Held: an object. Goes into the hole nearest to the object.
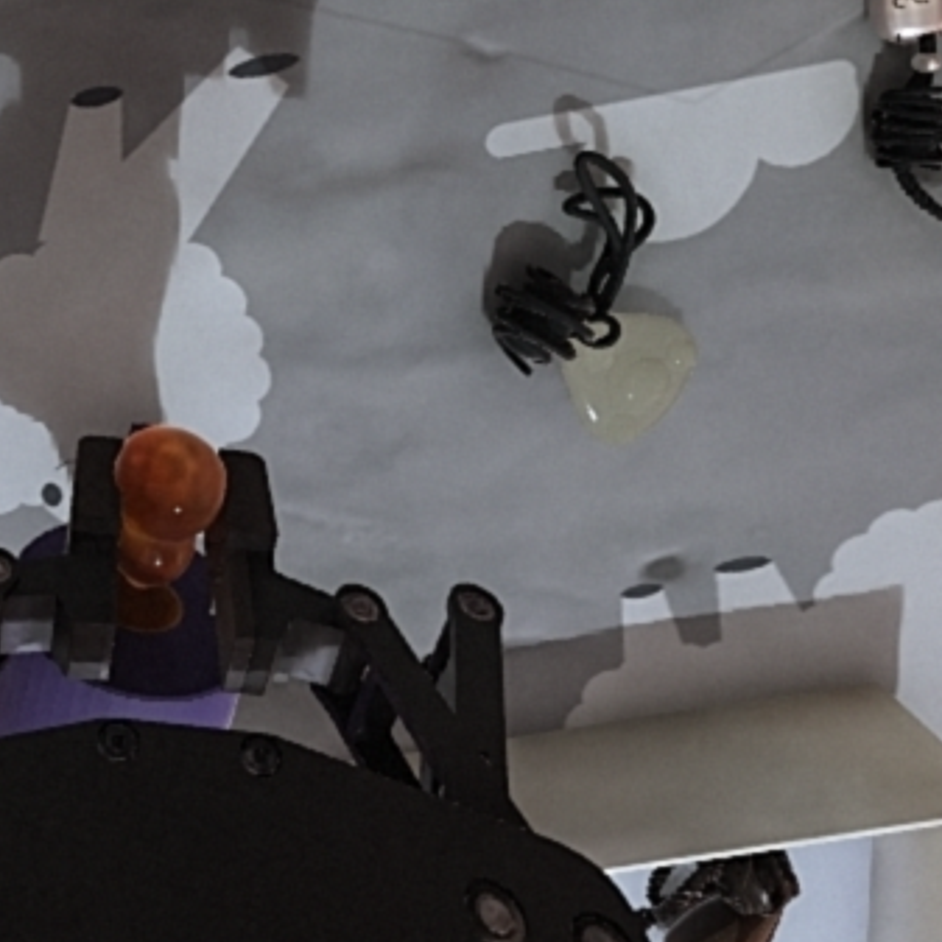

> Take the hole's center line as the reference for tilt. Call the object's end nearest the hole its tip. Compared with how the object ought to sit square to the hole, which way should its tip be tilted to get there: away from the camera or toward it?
Toward it
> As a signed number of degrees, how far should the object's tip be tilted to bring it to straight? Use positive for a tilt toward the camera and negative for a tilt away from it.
+20°
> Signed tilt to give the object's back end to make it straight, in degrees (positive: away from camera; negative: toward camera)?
+20°
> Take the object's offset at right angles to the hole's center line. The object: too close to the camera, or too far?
Too far
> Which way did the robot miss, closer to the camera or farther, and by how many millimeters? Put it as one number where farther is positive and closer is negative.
+2.5 mm
